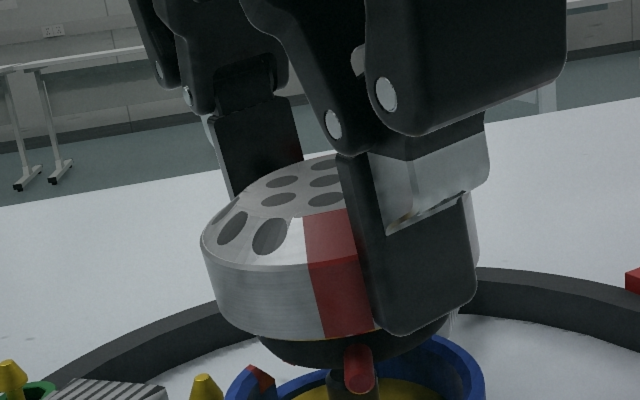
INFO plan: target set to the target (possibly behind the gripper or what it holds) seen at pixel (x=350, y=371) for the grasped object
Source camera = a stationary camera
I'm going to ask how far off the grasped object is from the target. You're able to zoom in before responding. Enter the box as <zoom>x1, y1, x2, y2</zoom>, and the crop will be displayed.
<zoom>200, 110, 490, 400</zoom>
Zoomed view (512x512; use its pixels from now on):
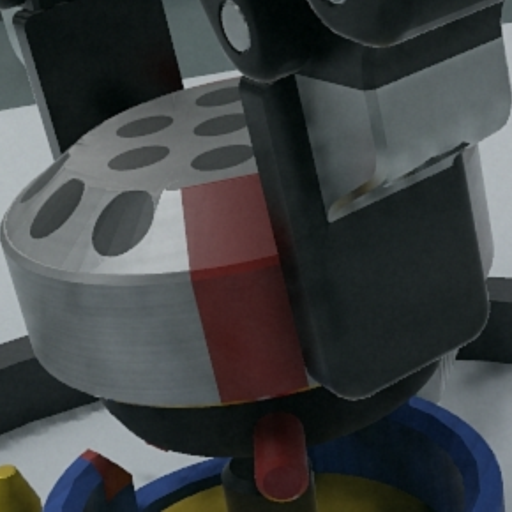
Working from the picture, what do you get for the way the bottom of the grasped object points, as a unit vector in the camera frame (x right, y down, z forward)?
[0.21, 0.92, 0.33]
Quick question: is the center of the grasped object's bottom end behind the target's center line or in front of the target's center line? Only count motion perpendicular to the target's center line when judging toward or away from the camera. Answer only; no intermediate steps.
Behind
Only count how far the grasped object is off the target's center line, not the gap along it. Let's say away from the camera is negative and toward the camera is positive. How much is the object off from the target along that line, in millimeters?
-12.8 mm
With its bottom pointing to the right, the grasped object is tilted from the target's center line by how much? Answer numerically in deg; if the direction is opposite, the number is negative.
5
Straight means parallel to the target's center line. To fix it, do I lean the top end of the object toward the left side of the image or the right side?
Right side
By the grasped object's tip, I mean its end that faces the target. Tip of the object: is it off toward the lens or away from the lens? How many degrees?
Away from the lens, 4°
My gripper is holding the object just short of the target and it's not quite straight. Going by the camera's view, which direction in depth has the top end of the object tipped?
Toward the camera
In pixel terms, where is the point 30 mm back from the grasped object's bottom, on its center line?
(231, 161)
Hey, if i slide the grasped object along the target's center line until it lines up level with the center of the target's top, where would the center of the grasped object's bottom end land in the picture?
(283, 412)
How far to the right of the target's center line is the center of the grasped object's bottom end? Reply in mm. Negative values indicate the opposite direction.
3.4
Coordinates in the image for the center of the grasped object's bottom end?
(276, 359)
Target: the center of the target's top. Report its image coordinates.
(265, 462)
